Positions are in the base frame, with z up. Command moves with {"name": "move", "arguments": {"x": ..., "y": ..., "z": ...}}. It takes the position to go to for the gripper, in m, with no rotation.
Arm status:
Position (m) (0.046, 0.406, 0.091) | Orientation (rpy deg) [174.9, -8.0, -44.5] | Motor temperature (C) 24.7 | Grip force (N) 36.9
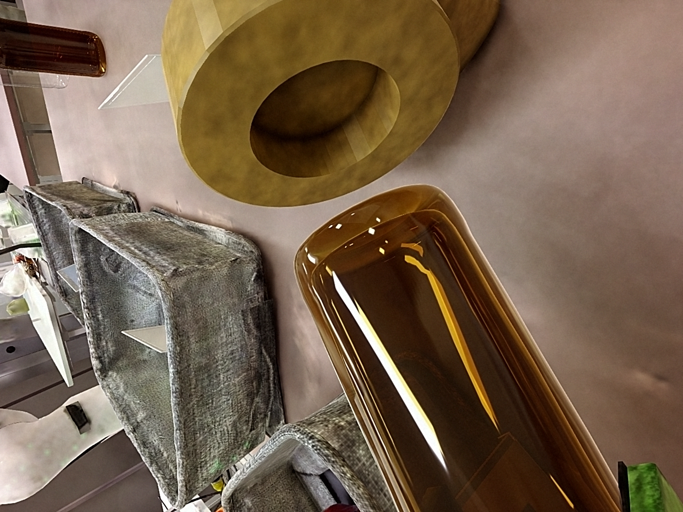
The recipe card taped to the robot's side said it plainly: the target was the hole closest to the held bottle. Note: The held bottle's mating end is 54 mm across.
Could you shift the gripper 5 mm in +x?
{"name": "move", "arguments": {"x": 0.051, "y": 0.406, "z": 0.091}}
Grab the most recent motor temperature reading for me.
24.7 C
